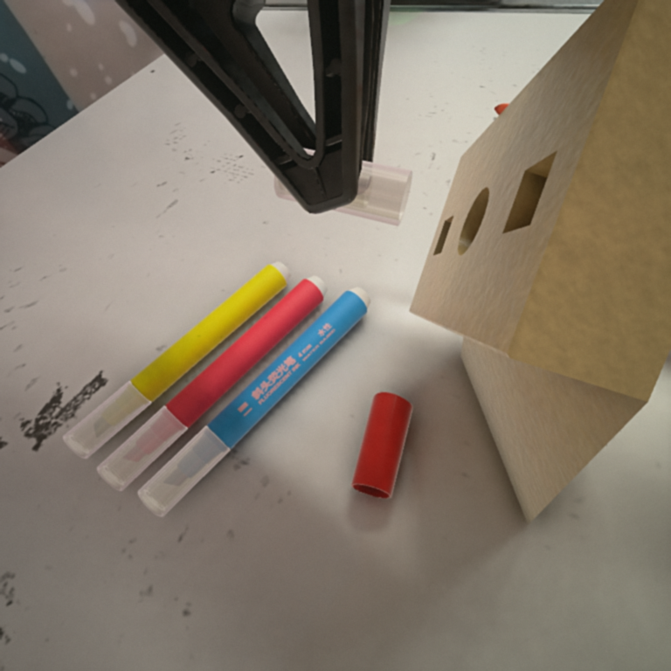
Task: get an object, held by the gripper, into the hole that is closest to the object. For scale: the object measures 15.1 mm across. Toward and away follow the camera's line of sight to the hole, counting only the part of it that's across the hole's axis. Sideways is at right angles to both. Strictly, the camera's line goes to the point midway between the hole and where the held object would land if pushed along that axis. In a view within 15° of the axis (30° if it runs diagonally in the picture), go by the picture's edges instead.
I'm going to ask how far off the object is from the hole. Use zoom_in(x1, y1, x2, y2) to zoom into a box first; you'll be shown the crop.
zoom_in(320, 110, 560, 350)
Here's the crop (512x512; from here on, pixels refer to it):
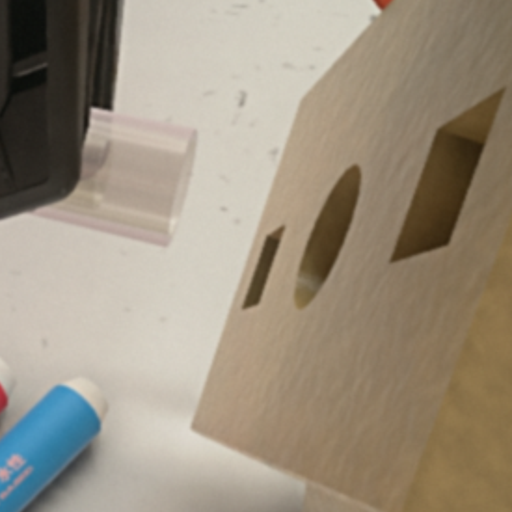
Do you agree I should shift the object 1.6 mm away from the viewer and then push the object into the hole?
Not yet. Tilt the object's rear end 5° toward the top of the picture and 10° toward the viewer, pivoting on its leading end. Then make that move, and push it straight in.
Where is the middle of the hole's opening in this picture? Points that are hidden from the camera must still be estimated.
(325, 238)
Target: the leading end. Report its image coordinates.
(182, 189)
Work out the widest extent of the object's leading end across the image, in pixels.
123
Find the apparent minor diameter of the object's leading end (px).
12
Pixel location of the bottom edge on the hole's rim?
(297, 309)
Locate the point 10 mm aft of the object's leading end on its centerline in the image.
(108, 173)
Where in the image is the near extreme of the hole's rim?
(342, 244)
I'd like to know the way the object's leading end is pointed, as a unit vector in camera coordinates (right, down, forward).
[0.95, 0.27, -0.18]
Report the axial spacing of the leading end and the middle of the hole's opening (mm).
20.2
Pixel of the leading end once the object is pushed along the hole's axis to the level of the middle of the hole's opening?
(329, 236)
